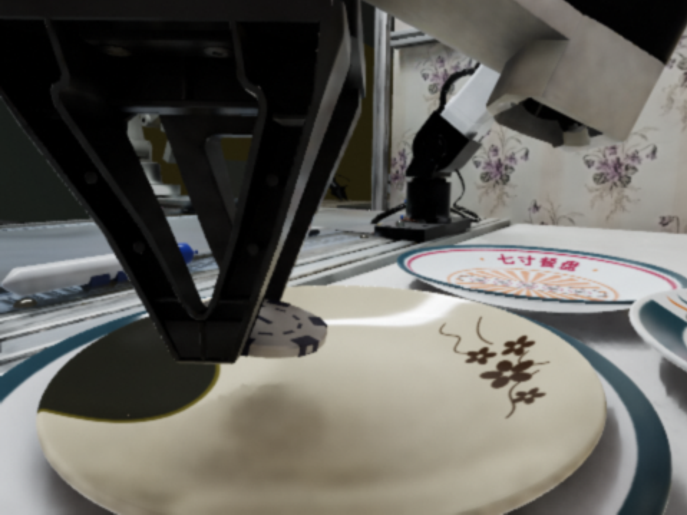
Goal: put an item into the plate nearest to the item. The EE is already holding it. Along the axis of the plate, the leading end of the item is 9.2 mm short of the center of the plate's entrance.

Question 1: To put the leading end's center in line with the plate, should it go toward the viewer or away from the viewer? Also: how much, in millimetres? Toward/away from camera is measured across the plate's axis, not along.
11 mm away
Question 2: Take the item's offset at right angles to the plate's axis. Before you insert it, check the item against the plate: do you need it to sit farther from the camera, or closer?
Farther
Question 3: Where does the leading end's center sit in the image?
[259, 329]
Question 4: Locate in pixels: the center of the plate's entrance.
[334, 342]
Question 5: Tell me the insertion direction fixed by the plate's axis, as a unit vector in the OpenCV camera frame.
[-0.02, 0.99, 0.14]
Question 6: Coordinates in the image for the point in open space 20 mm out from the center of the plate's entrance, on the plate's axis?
[335, 282]
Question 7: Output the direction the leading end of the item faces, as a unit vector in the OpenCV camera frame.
[-0.20, 0.97, 0.13]
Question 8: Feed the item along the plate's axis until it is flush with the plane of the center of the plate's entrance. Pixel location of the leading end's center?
[260, 359]
